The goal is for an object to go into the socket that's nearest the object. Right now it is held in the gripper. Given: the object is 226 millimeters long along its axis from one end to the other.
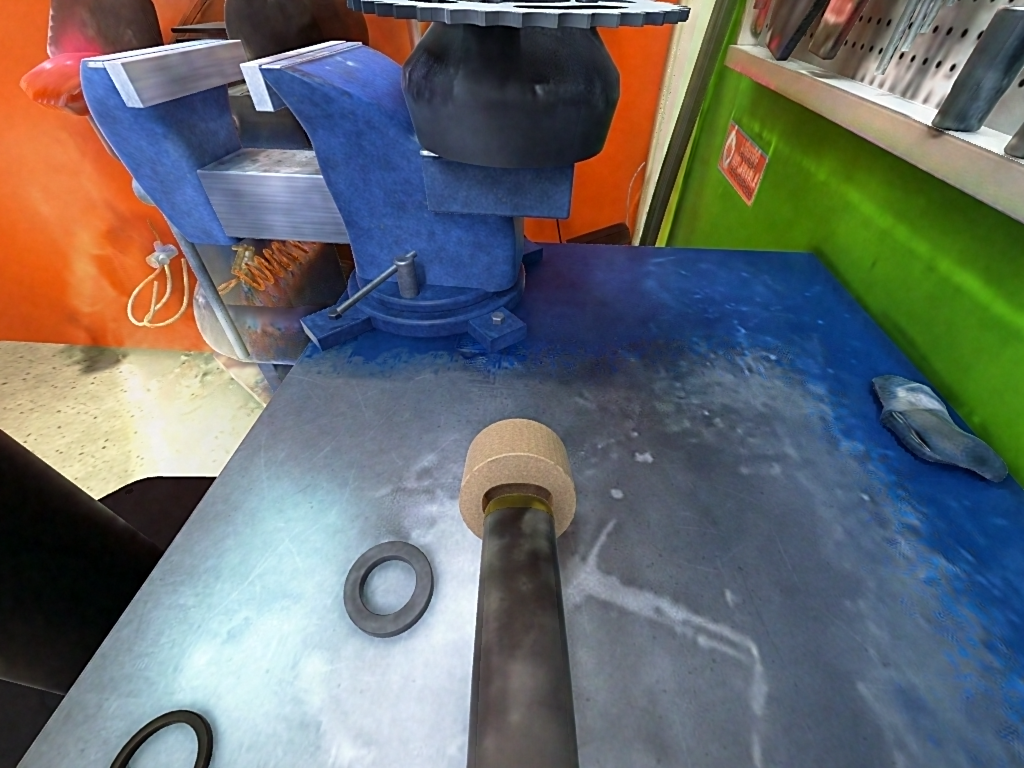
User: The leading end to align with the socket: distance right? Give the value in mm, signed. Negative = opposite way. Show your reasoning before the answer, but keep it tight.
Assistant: Leading end at (518, 510), socket at (517, 504)
Gap along the axis ≈ 0.4 mm
Pushed straight in, it lands at (518, 509)
Its miss has a component of 0.7 px right
Scale that way ≈ 2.25 px/mm
Offset = 0.7 / 2.25 = 0.3 mm
Answer: -0.3
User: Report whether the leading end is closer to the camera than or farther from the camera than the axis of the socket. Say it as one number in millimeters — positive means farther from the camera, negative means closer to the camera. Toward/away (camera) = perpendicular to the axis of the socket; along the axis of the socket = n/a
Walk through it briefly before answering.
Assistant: Leading end at (518, 510), socket at (517, 504)
Gap along the axis ≈ 0.4 mm
Pushed straight in, it lands at (518, 509)
Its miss has a component of 4.7 px farther from the camera
Scale that way ≈ 1.84 px/mm
Offset = 4.7 / 1.84 = 2.6 mm
Answer: 2.6
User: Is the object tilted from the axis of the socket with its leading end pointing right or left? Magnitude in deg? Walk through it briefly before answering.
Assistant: Leading end at (518, 510)
50 mm back along its center line: (521, 608)
If it were straight, that would be at (520, 607)
The difference has a component of 0.4 px right
At about 3.0 px/mm, that's 0.4 / 3.0 = 0.1 mm
Its back end leans asin(0.1 / 50) = 0° that way
Answer: 0°
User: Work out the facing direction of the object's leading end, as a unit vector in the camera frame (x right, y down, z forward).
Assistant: [0.00, -0.38, 0.93]
